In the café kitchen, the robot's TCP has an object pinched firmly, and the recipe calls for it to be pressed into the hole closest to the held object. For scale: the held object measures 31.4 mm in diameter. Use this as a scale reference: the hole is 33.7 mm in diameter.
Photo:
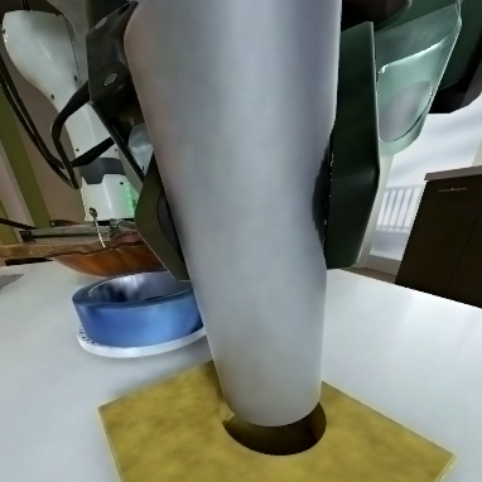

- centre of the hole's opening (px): (270, 410)
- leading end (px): (269, 386)
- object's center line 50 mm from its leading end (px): (249, 224)
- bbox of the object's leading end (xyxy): [223, 356, 320, 426]
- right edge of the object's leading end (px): (320, 387)
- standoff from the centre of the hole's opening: 5.7 mm
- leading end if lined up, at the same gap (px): (271, 397)
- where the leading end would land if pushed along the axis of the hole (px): (268, 398)
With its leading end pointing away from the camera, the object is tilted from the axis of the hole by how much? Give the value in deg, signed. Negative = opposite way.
+7
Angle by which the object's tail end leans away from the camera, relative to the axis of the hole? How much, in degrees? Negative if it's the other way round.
-7
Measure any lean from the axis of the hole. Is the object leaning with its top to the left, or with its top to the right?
Top to the left
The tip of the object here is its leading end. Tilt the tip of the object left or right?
Left
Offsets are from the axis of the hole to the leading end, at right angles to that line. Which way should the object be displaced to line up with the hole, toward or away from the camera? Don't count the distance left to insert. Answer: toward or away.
toward
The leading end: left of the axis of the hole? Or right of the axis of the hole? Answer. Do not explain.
left
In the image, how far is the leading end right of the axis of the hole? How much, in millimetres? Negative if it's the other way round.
-0.9
